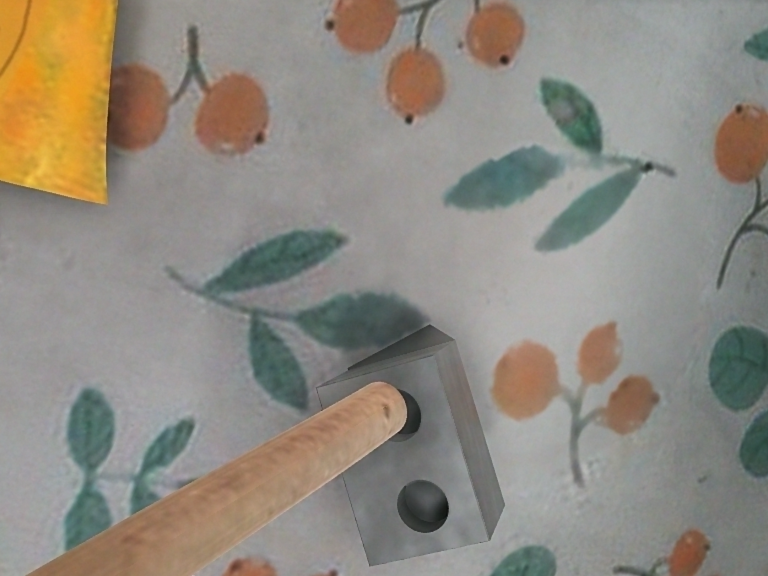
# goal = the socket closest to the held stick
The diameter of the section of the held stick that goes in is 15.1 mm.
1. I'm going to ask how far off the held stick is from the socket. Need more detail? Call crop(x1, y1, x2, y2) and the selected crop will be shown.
crop(260, 280, 480, 500)
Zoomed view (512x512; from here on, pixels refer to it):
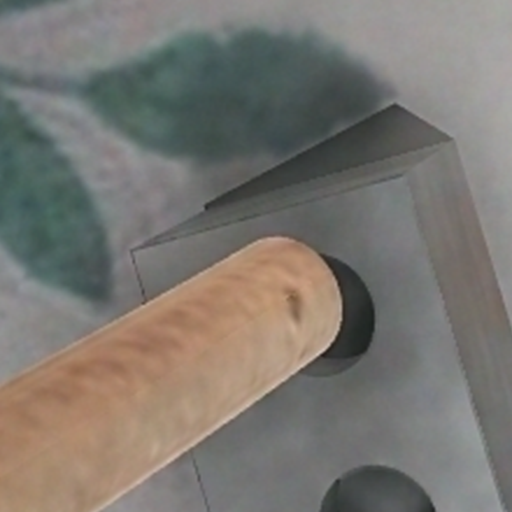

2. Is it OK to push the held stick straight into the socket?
No. Tilt the held stick's tail end 12° to the right and 6° toward the top of the picture, pivoting on its leading end. Shift the held stick 1.2 mm to the left and 5.9 mm toward the bottom of the picture. Then push it straight in.
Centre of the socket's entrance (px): [315, 315]
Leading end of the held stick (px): [287, 297]
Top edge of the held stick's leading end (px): [284, 235]
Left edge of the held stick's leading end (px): [230, 290]
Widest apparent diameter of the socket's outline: 127 px
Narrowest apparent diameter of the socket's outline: 116 px
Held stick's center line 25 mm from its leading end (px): [183, 365]
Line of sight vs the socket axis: 19°

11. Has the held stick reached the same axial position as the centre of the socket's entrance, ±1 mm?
No
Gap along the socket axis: 17.8 mm
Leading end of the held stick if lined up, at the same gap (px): [277, 346]
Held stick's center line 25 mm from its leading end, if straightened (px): [226, 343]
